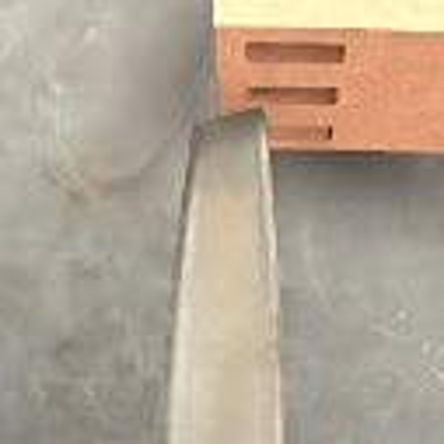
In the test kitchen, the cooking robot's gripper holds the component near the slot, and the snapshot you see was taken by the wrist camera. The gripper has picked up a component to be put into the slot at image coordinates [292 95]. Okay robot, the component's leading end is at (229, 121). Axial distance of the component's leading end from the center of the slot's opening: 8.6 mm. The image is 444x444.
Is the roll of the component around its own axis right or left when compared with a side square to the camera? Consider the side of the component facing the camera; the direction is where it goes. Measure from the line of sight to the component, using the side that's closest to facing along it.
left

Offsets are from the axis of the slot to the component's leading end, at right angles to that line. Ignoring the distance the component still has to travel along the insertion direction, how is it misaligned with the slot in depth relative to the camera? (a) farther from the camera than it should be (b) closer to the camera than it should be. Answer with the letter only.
b

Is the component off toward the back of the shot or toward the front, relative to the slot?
Toward the front

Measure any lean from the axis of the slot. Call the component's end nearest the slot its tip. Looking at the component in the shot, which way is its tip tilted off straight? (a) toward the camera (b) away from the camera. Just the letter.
b

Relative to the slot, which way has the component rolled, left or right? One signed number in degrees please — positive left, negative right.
+20

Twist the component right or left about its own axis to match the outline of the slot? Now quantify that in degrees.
20 deg right
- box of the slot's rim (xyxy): [245, 86, 339, 105]
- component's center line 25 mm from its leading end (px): (227, 199)
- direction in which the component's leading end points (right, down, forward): [0.06, -0.78, 0.62]
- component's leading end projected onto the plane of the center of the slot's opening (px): (229, 90)
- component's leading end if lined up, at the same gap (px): (293, 126)
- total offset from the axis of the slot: 14 mm
